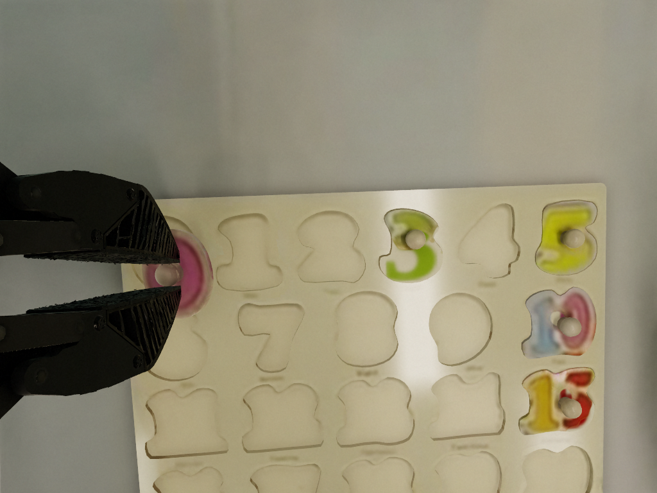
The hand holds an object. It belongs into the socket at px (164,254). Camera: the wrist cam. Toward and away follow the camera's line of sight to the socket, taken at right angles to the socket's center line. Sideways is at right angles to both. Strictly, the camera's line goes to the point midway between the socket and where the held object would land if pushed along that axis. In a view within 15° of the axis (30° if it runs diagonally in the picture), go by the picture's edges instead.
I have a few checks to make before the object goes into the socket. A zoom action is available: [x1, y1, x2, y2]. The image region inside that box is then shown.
[100, 130, 350, 380]
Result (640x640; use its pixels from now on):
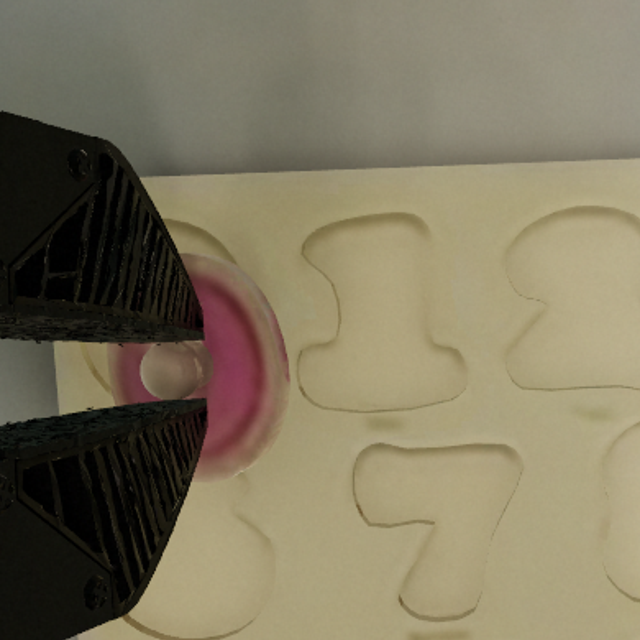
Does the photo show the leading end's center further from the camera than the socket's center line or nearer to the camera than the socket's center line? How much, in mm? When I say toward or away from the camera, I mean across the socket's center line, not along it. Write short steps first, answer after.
Leading end at [198, 366], socket at [164, 317]
Gap along the axis ≈ 35.6 mm
Pushed straight in, it lands at [248, 343]
Its miss has a component of 69.0 px nearer to the camera
Scale that way ≈ 4.37 px/mm
Offset = 69.0 / 4.37 = 15.8 mm
So: nearer, 15.8 mm
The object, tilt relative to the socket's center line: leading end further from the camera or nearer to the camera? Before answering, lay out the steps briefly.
If it were straight, the object would be seen about 20° from end-on
It's seen about 38° from end-on
Its rear end leans 38 - 20 = 18° further from the camera, so its leading end points nearer to the camera
So: nearer
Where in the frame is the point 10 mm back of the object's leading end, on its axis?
[165, 375]
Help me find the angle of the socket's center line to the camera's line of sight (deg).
20°
